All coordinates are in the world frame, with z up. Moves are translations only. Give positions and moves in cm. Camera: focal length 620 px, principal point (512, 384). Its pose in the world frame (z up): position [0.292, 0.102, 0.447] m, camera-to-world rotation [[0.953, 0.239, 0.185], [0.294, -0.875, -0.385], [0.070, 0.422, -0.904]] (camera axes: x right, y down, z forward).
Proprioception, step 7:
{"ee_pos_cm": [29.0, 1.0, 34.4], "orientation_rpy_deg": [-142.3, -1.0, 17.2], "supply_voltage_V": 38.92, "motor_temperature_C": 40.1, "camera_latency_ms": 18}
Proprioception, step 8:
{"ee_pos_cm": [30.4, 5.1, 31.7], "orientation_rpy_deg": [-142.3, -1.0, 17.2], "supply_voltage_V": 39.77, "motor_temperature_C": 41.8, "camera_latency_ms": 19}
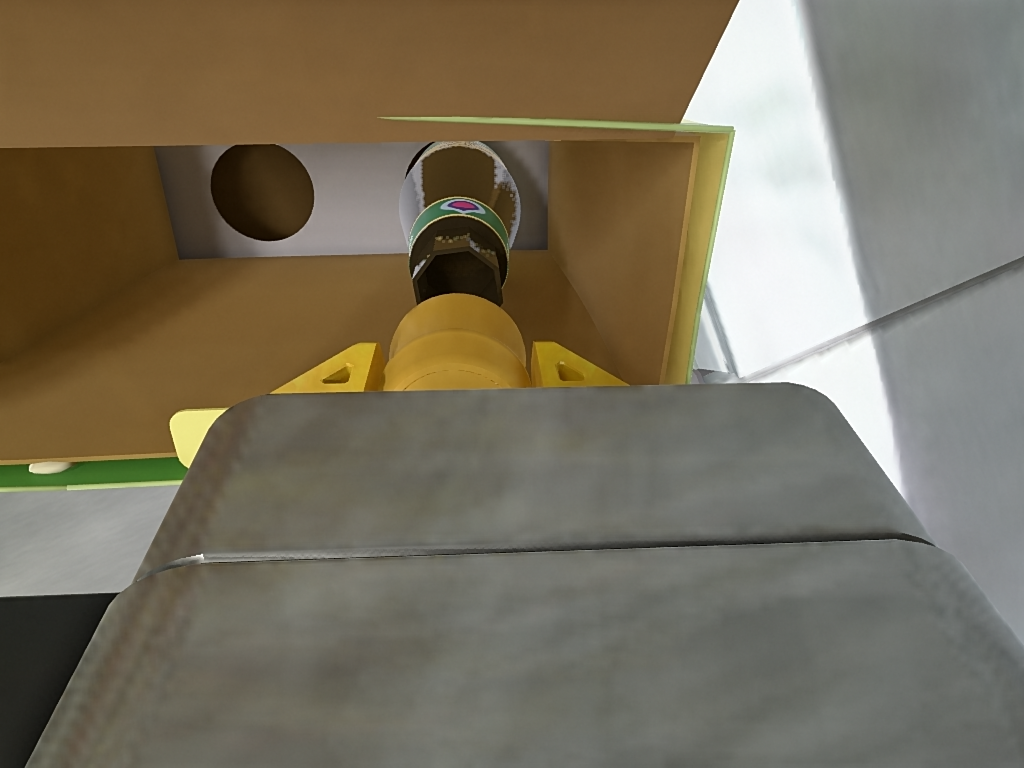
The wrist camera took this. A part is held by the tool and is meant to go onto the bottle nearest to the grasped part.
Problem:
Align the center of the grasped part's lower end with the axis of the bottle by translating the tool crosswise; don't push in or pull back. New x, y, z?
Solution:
[30.2, 5.7, 31.7]
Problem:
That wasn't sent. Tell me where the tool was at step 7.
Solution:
[29.0, 1.0, 34.4]
